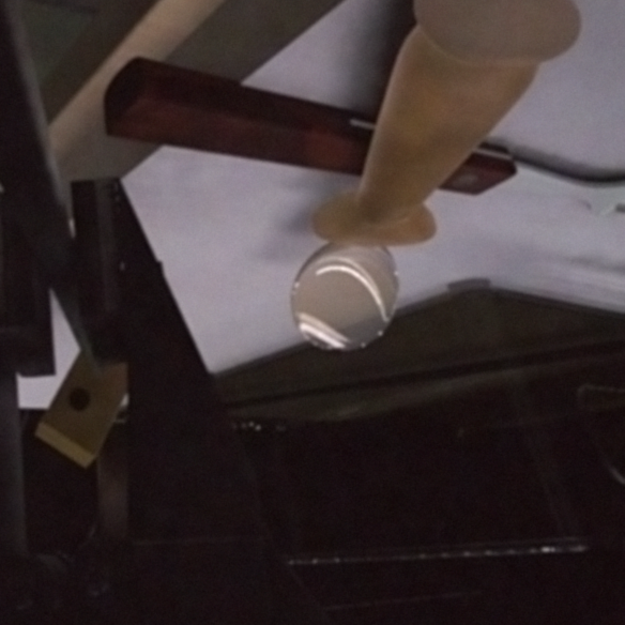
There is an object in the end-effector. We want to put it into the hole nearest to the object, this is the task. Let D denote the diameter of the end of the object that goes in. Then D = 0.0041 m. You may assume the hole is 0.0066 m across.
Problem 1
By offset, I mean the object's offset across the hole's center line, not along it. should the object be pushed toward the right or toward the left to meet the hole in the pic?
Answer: toward the left
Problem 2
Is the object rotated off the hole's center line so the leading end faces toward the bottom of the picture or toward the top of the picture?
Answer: Up
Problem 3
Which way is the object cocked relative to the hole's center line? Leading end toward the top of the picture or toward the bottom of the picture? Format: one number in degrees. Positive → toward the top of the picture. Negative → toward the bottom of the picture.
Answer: 6
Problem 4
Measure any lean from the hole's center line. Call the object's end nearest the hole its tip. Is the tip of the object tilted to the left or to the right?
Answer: The tip is tilted to the right.
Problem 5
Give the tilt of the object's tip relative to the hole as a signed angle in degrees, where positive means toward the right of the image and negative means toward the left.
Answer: +10°
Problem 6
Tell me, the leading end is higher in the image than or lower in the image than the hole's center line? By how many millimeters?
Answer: Higher, 7.2 mm
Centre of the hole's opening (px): (79, 399)
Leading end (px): (98, 372)
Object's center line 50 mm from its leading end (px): (88, 345)
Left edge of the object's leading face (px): (91, 372)
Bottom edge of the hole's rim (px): (79, 411)
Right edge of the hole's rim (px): (90, 399)
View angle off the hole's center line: 13°
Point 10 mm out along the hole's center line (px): (83, 391)
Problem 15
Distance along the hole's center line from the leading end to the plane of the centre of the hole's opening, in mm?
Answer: Hard to tell from nearly end-on: roughly 0 to 14 mm. A side view would help.
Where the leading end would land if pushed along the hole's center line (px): (97, 373)
